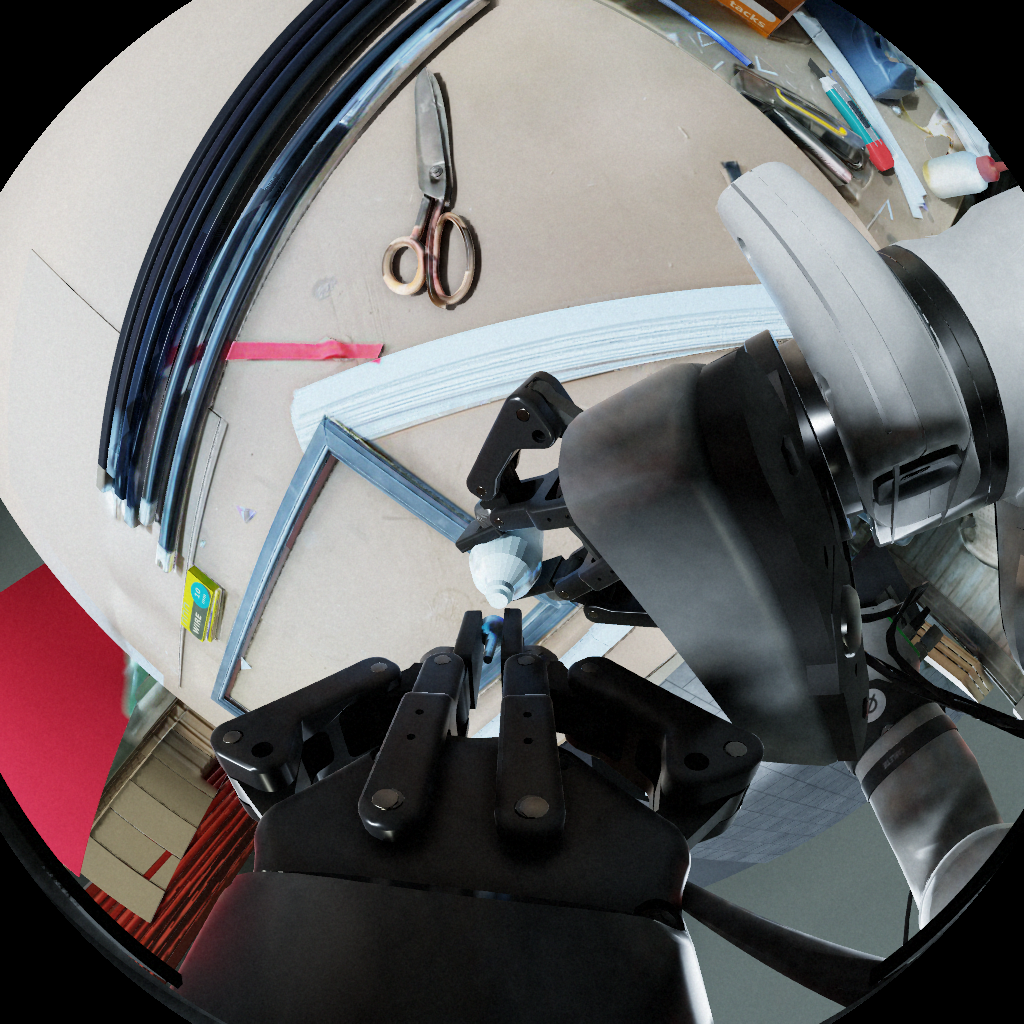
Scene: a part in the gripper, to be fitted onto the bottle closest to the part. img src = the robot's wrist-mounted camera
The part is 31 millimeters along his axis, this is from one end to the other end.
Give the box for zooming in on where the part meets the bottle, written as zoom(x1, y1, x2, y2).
zoom(390, 550, 550, 710)
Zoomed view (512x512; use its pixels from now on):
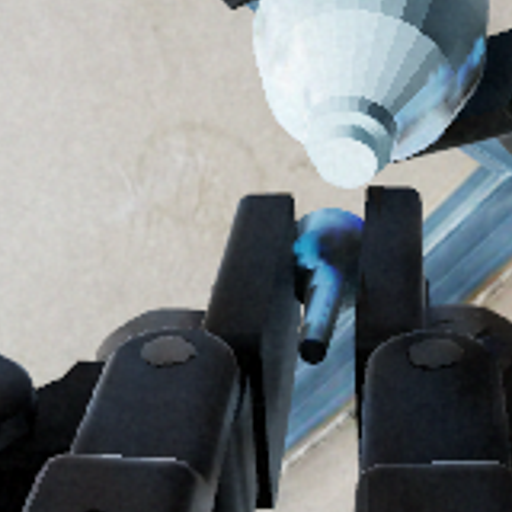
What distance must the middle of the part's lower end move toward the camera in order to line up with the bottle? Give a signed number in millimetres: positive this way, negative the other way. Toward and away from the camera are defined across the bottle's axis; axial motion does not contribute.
-5.5
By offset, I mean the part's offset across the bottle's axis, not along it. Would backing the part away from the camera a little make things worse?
No
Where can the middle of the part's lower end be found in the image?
(332, 257)
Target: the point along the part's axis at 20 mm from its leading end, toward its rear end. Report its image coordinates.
(317, 310)
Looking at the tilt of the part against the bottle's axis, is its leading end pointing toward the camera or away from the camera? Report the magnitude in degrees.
21.9° away
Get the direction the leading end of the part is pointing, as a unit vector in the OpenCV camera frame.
[0.04, -0.02, 1.00]
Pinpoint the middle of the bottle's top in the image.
(346, 163)
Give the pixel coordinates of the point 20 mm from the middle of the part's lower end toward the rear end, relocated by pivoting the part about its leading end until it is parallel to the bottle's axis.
(315, 366)
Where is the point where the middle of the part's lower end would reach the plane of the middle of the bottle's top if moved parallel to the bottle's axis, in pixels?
(351, 132)
